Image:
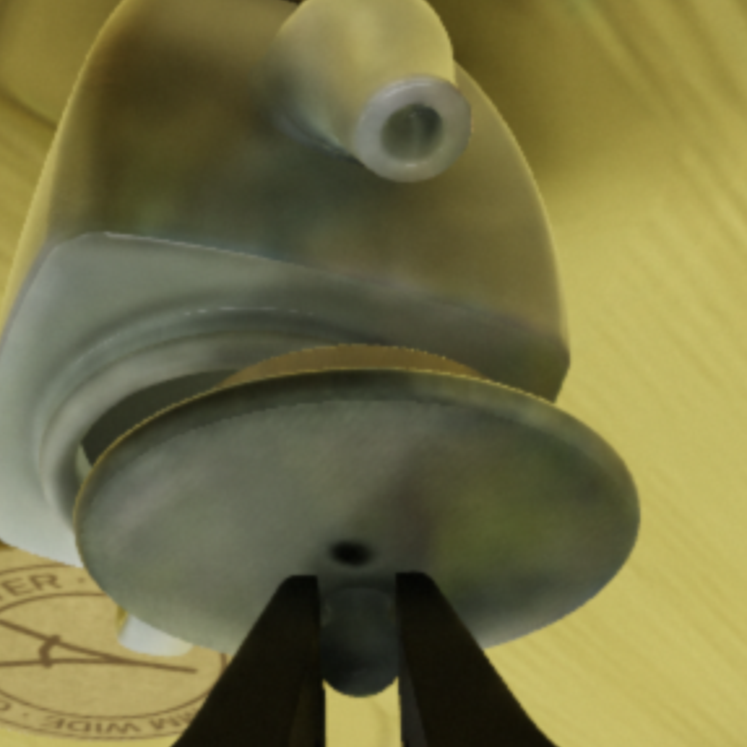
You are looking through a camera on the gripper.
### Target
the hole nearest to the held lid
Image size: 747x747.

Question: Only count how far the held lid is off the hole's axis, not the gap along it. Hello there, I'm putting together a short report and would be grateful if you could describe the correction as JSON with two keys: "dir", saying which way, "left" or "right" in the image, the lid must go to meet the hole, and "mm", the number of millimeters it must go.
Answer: {"dir": "left", "mm": 11}
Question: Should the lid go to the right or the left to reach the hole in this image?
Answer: The left
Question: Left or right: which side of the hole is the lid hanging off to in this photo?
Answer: right
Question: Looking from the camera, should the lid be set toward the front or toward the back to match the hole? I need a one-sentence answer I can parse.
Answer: It should be set toward the back.
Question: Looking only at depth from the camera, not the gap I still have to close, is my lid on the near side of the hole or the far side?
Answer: It's on the near side.
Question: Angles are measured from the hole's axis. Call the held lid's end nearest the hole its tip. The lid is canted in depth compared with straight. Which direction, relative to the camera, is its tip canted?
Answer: Toward the camera
